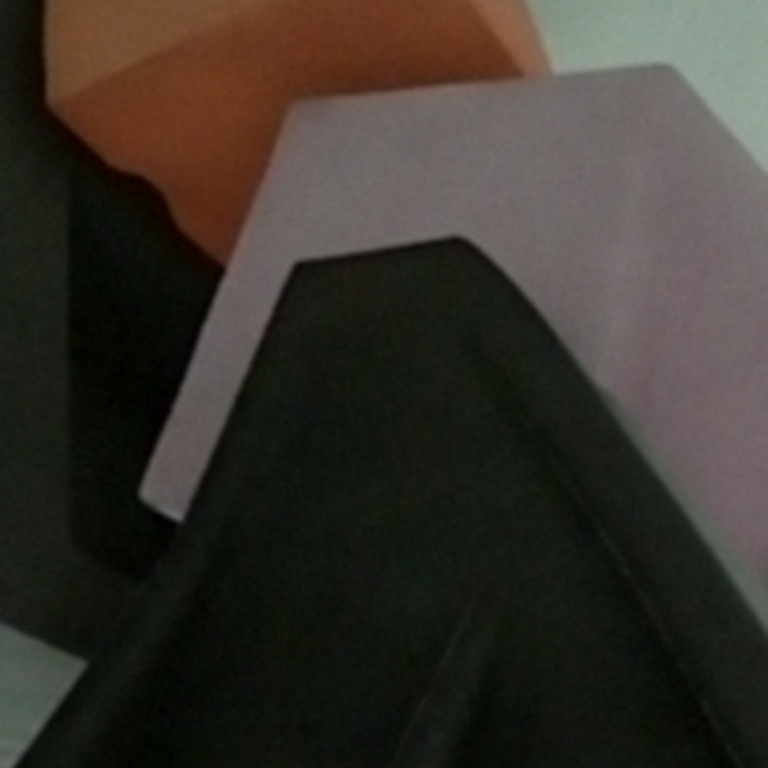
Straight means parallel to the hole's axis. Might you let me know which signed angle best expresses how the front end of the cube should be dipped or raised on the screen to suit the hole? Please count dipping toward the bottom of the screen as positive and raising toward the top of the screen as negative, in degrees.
+21.1°
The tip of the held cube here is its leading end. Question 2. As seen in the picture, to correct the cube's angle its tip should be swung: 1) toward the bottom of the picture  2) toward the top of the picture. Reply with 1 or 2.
1
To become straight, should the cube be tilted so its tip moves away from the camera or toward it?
It should be tilted so its tip moves toward the camera.
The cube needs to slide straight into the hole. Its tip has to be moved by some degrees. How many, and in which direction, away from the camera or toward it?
25.6 degrees, toward the camera.
